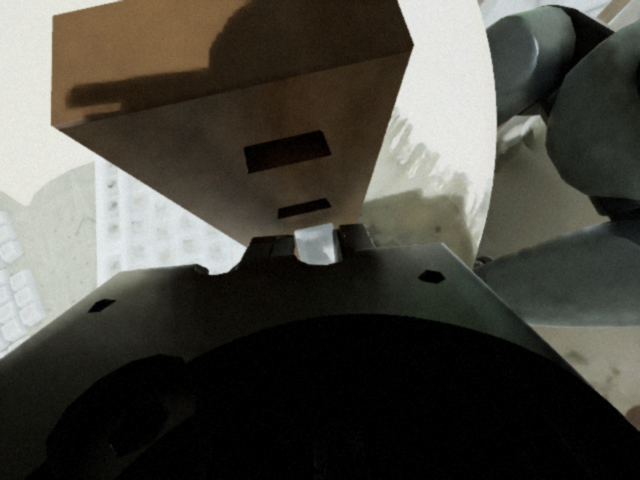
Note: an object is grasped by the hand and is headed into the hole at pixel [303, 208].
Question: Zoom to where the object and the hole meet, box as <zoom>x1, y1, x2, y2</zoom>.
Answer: <zoom>260, 170, 370, 280</zoom>
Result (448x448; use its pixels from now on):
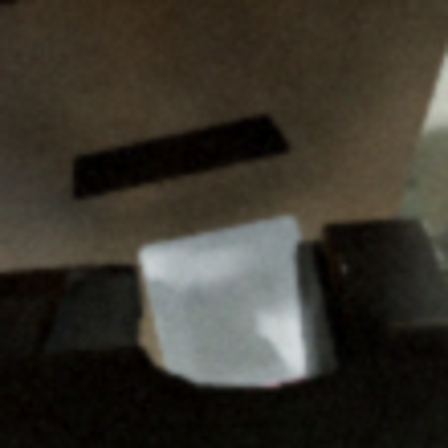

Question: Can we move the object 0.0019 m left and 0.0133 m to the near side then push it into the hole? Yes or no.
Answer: No. Tilt the object's back end 26 degrees to the near side, pivoting on its leading end. Then make that move, and guide it straight in.

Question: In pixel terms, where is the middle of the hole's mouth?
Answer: (177, 156)

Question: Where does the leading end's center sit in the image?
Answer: (216, 235)

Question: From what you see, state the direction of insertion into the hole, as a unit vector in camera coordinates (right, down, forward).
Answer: [-0.22, -0.95, 0.23]

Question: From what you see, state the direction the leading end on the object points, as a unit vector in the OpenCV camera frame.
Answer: [-0.21, -0.95, -0.21]

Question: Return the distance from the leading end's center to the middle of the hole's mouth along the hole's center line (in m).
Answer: 0.0038 m

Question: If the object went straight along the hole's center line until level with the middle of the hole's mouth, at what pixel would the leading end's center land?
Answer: (208, 199)

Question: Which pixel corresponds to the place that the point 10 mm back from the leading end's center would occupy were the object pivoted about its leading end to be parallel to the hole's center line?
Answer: (238, 334)

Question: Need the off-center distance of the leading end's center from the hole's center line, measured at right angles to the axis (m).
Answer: 0.0135 m

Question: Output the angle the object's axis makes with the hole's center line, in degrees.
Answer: 26 degrees
